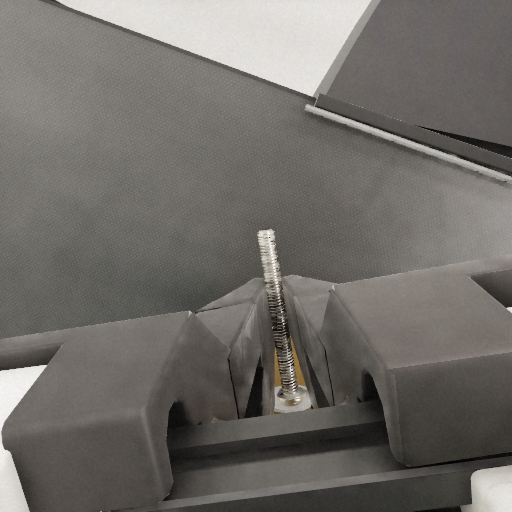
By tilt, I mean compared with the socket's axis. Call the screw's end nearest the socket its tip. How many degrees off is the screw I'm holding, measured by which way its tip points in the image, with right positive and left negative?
4°
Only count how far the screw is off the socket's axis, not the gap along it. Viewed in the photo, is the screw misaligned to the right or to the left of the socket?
Right
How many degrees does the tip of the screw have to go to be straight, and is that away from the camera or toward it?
5°, away from the camera
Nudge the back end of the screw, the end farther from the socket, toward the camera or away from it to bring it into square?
Toward the camera
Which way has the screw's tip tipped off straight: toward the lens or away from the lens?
Toward the lens, by 5°.
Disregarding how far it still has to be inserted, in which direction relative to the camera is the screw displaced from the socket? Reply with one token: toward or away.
toward
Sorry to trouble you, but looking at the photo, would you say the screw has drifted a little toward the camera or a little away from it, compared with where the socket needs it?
toward
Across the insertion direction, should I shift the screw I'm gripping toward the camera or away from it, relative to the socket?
I should shift it away from the camera.
